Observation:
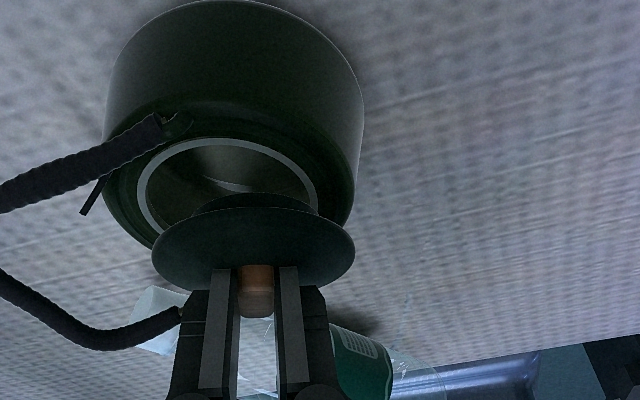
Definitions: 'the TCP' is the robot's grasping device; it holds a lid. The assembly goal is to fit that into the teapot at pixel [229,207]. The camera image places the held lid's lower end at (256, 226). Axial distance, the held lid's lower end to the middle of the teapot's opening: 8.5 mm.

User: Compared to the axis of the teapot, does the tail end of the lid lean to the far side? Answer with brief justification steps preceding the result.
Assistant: If it were straight, the lid would be seen about 50° from end-on
It's seen about 62° from end-on
Its tail end leans 62 - 50 = 12° to the far side, so its leading end points to the near side
Final answer: Yes
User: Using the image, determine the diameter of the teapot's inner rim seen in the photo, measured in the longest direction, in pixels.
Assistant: 167 px
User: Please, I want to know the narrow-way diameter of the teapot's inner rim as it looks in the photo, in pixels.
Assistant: 109 px
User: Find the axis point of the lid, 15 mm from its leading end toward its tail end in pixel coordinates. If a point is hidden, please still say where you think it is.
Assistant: (256, 270)
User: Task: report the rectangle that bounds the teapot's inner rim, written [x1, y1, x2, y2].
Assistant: [145, 145, 310, 255]
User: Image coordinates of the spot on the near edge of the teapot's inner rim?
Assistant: (234, 145)
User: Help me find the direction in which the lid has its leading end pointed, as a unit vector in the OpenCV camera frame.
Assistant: [-0.07, -0.85, 0.52]
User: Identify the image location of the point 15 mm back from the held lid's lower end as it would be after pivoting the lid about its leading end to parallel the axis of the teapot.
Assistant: (253, 265)
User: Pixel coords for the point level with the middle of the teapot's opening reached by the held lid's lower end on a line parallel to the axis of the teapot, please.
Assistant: (257, 207)
